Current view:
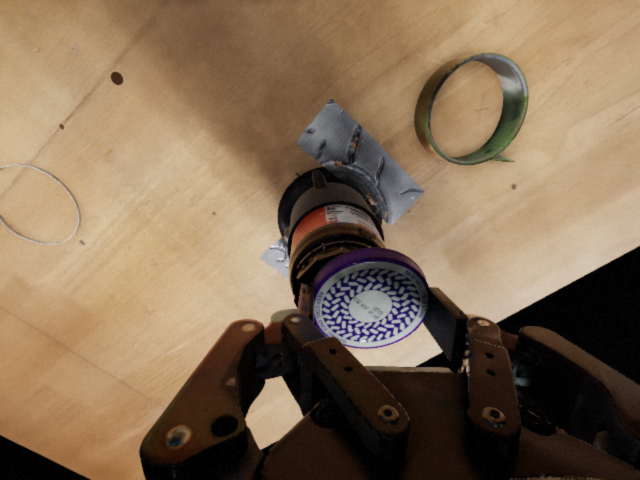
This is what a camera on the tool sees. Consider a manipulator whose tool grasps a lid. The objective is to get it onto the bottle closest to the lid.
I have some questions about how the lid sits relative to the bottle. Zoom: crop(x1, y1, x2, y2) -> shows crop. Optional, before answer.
crop(220, 200, 460, 440)
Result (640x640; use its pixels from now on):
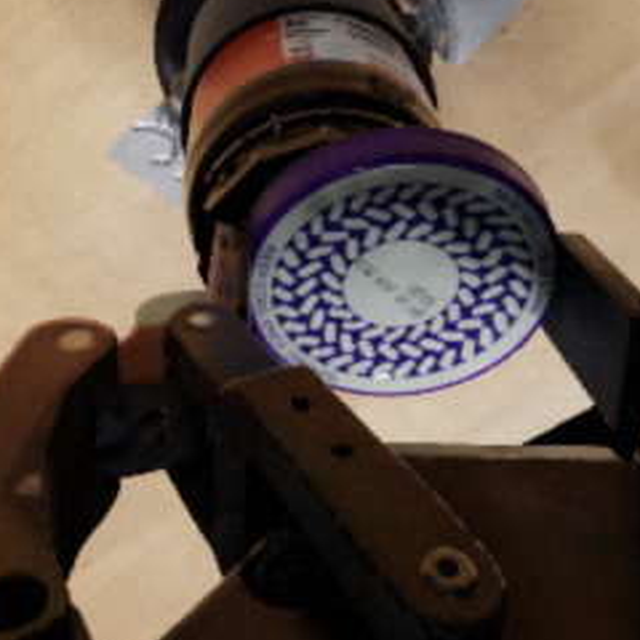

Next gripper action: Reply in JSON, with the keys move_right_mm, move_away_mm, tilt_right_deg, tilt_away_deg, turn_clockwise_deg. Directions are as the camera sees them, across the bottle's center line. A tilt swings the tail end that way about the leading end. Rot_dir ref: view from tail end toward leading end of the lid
{"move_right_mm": -13.4, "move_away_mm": 0.8, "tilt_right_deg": 1, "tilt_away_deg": -5, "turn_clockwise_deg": 0}

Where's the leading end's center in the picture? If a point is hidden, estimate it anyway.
(394,258)

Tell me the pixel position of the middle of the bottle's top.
(332,260)

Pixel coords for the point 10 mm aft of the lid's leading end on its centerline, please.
(402,290)

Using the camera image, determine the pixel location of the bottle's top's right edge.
(466,233)

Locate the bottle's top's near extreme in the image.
(303,143)

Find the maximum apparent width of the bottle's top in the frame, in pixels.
269 px

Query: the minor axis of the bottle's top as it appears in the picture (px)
221 px

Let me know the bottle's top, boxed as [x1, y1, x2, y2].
[199, 141, 466, 363]

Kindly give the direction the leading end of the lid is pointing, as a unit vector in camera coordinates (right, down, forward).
[-0.01, -0.49, 0.87]

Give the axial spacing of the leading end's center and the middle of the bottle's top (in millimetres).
5 mm

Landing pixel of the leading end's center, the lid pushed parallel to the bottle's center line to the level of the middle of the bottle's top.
(390,245)

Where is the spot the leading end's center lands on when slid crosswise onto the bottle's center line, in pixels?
(334,273)
